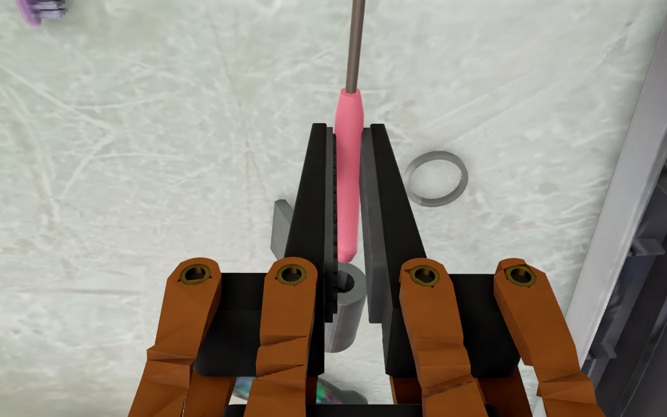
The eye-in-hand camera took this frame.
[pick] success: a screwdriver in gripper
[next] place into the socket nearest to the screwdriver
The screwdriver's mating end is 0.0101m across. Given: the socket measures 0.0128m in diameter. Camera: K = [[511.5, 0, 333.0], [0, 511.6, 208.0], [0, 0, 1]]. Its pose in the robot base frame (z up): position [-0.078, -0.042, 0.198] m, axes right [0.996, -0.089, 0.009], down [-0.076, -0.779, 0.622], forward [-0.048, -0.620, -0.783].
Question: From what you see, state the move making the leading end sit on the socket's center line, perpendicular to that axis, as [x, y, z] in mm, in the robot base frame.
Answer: [0.4, -0.1, -1.7]
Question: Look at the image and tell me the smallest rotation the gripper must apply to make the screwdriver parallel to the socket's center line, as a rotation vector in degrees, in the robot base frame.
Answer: [-4, 1, -6]
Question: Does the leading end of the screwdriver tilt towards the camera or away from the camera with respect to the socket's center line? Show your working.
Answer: Leading end at x=344, y=256
50 mm back along its center line: x=351, y=152
If it were straight, that would be at x=367, y=148
The difference has a component of 6.7 px towards the camera
At about 1.58 px/mm, that's 6.7 / 1.58 = 4.2 mm
Its rear end leans asin(4.2 / 50) = 5° that way, so its leading end points away from the camera
Answer: away
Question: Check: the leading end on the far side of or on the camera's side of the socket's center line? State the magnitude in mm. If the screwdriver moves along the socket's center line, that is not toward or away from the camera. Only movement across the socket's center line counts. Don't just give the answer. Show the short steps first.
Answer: Leading end at x=344, y=256, socket at x=339, y=281
Gap along the axis ≈ 15.8 mm
Pushed straight in, it lands at x=338, y=284
Its miss has a component of 3.1 px towards the camera
Scale that way ≈ 1.76 px/mm
Offset = 3.1 / 1.76 = 1.8 mm
Answer: camera's side, 1.8 mm
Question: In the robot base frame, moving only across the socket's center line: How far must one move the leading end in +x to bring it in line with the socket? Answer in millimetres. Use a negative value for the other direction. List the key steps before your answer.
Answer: Move right ≈ 0.2 mm, along [0.96, -0.23, 0.17]
Move away from the camera ≈ 1.8 mm, along [0.17, -0.04, -0.99]
x: 0.2 × 0.96 + 1.8 × 0.17 = 0.5 mm
Answer: 0.5
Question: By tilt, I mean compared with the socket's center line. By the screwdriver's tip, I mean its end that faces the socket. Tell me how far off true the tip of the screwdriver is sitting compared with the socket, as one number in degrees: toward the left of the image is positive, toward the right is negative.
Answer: -6°
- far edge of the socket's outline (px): x=341, y=270
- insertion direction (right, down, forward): [-0.14, 0.78, 0.61]
